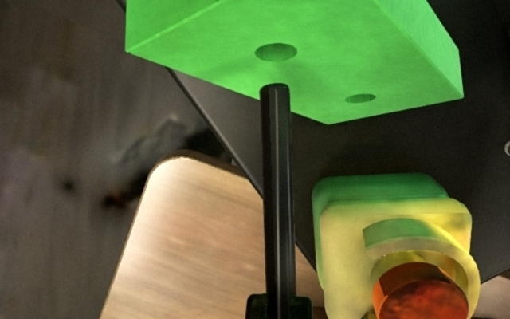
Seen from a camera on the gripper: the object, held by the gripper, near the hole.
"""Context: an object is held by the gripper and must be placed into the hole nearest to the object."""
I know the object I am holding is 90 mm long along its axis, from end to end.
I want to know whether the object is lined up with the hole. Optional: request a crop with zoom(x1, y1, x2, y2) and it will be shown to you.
zoom(180, 30, 350, 200)
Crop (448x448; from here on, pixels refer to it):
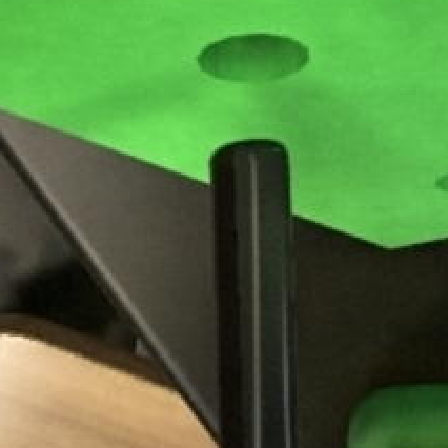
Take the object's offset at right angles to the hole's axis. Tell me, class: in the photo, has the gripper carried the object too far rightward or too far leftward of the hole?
It has carried it too far leftward.
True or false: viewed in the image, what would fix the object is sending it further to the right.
True
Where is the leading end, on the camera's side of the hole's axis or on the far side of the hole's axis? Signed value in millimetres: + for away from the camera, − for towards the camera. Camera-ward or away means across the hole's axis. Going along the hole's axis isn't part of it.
2.9
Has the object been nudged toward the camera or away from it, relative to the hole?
Away from it
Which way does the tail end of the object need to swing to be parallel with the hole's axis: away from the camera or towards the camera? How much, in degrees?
9 deg towards
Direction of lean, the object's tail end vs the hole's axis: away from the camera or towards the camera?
Away
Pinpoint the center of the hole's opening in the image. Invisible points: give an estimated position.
[253, 59]
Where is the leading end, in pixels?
[249, 142]
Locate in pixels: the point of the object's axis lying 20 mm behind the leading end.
[255, 309]
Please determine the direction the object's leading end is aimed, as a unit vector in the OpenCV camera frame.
[-0.04, -1.00, -0.01]
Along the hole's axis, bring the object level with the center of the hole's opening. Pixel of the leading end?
[247, 70]
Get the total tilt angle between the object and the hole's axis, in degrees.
9
